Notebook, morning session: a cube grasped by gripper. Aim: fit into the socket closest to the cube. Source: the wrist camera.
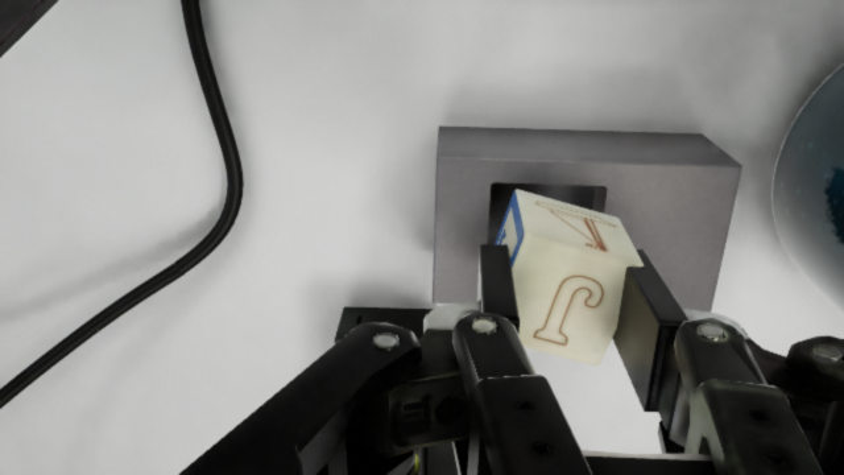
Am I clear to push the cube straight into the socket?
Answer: Not yet. Turn the cube 15° counterclockwise, as seen from its rear end. Then push it straight in.
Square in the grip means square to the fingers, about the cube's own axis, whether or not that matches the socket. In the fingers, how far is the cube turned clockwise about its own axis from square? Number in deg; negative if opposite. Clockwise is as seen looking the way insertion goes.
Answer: 15
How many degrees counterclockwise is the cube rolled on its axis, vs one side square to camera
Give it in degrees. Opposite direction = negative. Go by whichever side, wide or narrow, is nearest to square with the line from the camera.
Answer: -34
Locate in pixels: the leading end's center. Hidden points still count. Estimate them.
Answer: [548, 249]
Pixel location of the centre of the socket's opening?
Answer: [544, 236]
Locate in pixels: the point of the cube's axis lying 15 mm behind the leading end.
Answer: [555, 274]
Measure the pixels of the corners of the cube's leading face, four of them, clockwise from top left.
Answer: [514, 187], [619, 217], [579, 307], [480, 280]
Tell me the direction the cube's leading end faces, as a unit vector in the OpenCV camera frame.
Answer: [0.05, -0.42, 0.91]
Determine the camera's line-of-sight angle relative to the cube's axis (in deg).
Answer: 27
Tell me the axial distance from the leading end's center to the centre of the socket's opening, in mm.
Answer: 8.2
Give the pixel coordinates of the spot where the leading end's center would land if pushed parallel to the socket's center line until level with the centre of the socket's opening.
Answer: [544, 237]
